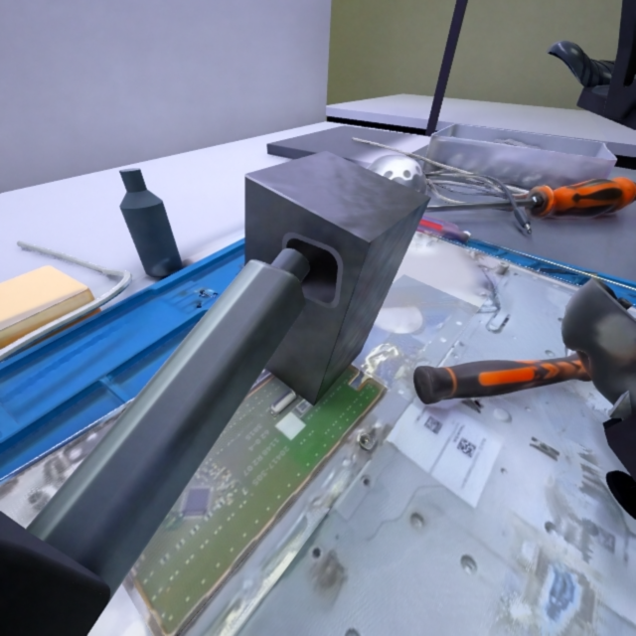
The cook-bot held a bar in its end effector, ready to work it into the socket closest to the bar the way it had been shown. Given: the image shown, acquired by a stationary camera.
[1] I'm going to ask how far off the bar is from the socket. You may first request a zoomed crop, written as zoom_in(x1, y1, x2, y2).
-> zoom_in(80, 90, 470, 480)
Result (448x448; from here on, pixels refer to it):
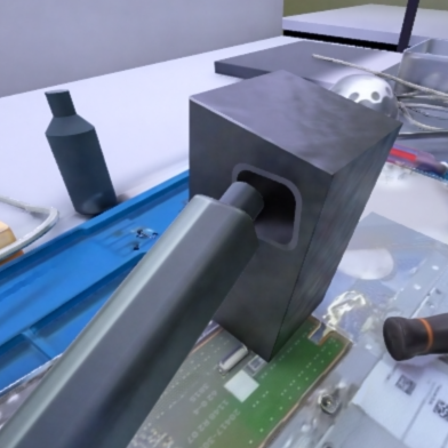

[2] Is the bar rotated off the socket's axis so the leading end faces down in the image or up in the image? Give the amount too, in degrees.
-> up, 18 degrees

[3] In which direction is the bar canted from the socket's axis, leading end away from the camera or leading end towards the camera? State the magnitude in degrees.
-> towards, 9 degrees
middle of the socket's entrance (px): (264, 208)
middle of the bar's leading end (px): (248, 195)
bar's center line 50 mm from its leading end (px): (115, 373)
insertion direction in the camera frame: [0.59, -0.51, 0.63]
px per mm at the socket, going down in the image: 3.8
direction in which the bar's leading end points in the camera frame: [0.48, -0.77, 0.42]
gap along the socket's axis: 2.8 mm
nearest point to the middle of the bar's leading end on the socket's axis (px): (257, 212)
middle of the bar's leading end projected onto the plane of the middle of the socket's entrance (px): (254, 191)
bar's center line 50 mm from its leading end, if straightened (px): (54, 314)
